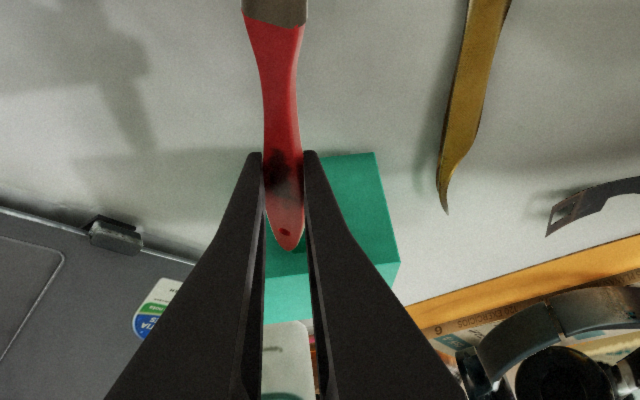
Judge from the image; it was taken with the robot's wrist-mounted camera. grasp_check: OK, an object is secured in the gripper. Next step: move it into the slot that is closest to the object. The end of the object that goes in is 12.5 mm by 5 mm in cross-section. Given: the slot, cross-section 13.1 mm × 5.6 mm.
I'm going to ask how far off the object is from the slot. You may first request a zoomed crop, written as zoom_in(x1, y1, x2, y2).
zoom_in(210, 150, 350, 290)
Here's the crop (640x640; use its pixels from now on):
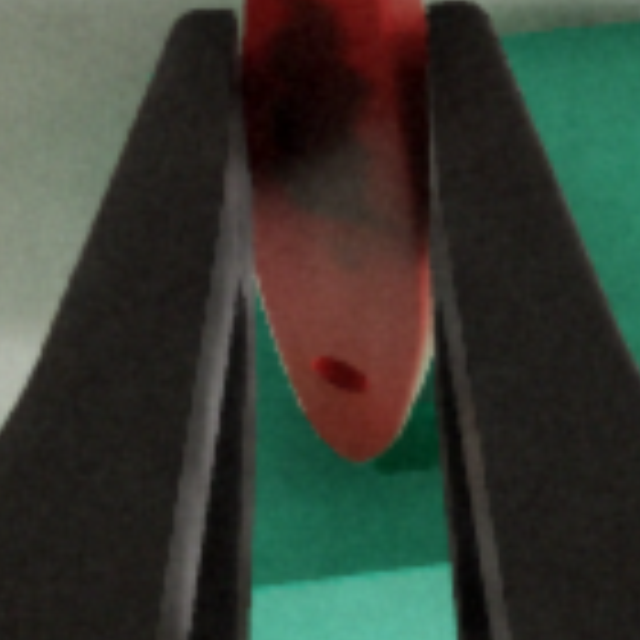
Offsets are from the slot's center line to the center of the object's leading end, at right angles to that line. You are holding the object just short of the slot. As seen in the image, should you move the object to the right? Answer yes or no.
Yes
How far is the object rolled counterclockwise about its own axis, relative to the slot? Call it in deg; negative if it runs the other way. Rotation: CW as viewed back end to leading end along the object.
-29
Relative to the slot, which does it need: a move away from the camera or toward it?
away
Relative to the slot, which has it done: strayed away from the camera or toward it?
toward
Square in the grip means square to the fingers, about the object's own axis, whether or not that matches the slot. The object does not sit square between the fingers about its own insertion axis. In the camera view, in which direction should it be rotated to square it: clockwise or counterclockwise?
Counterclockwise
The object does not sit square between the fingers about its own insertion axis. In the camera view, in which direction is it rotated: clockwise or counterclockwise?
Clockwise
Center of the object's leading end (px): (360, 435)
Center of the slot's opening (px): (453, 432)
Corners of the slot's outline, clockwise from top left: (363, 409), (533, 389), (544, 455), (372, 476)
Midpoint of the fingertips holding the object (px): (334, 62)
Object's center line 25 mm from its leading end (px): (349, 269)
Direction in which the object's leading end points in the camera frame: [-0.02, 0.51, 0.86]
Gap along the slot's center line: 2.1 mm
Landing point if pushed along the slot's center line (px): (361, 448)
